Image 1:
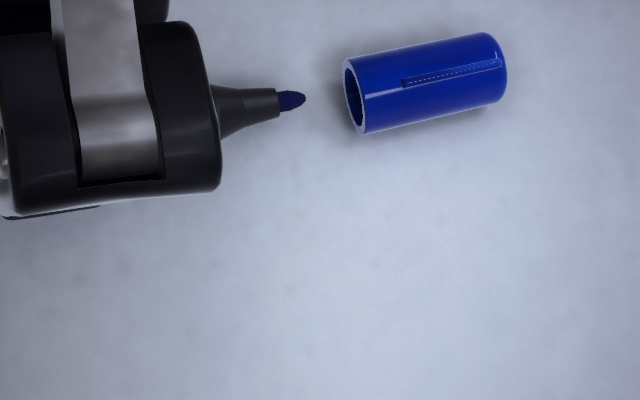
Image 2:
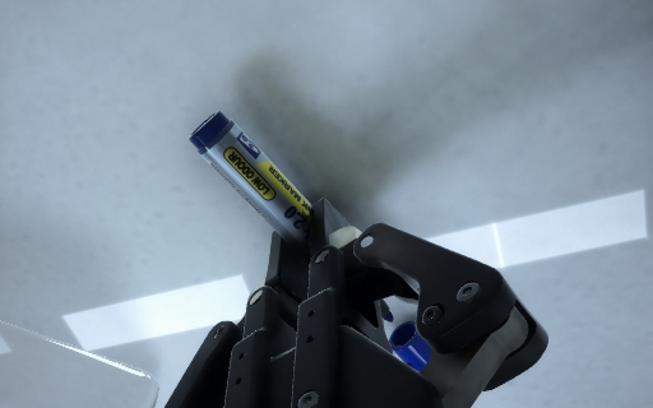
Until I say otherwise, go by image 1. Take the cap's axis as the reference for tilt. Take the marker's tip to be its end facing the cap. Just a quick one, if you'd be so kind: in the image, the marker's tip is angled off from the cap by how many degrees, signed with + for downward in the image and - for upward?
+3°
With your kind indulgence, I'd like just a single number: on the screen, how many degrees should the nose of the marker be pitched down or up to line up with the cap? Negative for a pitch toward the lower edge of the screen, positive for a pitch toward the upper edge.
+3°
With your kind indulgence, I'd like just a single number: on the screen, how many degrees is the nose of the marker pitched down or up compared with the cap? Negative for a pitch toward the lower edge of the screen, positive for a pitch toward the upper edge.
-3°
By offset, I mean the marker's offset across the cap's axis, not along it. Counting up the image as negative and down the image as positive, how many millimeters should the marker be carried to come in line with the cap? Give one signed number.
+2.2 mm
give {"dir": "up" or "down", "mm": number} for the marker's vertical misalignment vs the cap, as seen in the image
{"dir": "up", "mm": 2.2}
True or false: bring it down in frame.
True
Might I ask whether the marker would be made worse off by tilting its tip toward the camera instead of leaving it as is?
No
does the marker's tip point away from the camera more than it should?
yes
